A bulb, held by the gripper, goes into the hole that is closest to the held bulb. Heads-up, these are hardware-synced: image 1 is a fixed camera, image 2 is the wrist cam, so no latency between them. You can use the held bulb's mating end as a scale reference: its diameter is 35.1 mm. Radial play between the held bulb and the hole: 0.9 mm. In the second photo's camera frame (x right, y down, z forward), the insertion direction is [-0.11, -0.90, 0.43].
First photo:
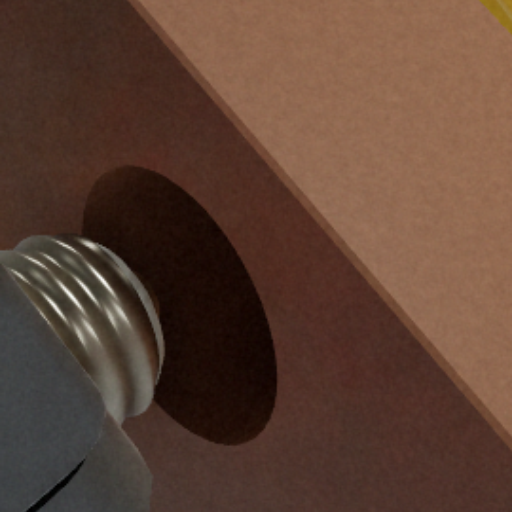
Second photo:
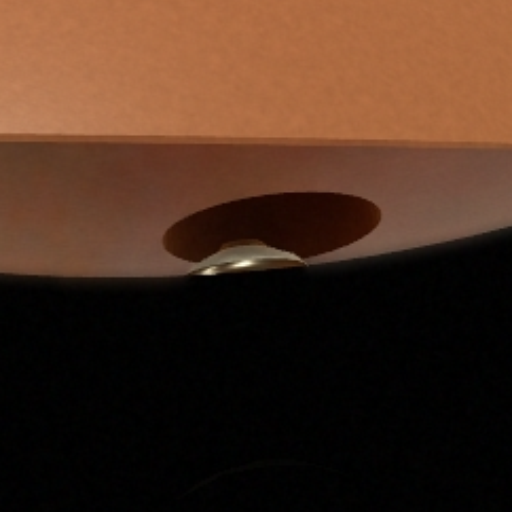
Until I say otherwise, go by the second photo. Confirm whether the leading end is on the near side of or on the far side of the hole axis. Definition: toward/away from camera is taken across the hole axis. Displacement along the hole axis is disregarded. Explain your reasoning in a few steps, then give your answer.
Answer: The second photo: leading end at (241, 241), hole at (272, 234)
The first photo: leading end at (146, 293), hole at (174, 308)
Let g be the gap along the axis, d the offset away from the second photo's camera, and s the offset to the right in the second photo
s ≈ -5.3 mm
In the second photo it looks 0.5 mm out along the axis: 0.95 g + 0.31 d + 0.01 s = 0.5
In the first photo it looks -3.2 mm across the axis (down is positive): 0.62 d + 0.78 s = -3.2
Solving: g = 0.1 mm, d = 1.5 mm
Answer: far side
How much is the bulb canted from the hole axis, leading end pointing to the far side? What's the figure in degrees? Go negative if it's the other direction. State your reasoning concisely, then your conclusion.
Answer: If it were straight, the bulb would be seen about 72° from end-on
It's seen about 75° from end-on
Its tail end leans 75 - 72 = 3° to the far side, so its leading end points to the near side
Answer: -3
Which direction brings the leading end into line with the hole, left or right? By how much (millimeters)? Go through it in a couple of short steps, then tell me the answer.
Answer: Leading end at (241, 241), hole at (272, 234)
Gap along the axis ≈ 0.0 mm
Pushed straight in, it lands at (241, 241)
Its miss has a component of 31.7 px left
Scale that way ≈ 5.95 px/mm
Offset = 31.7 / 5.95 = 5.3 mm
Answer: right, 5.3 mm
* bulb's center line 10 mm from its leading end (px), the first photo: (73, 332)
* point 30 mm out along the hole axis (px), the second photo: (295, 415)
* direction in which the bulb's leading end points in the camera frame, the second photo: [-0.11, -0.92, 0.38]
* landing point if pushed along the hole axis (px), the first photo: (146, 293)
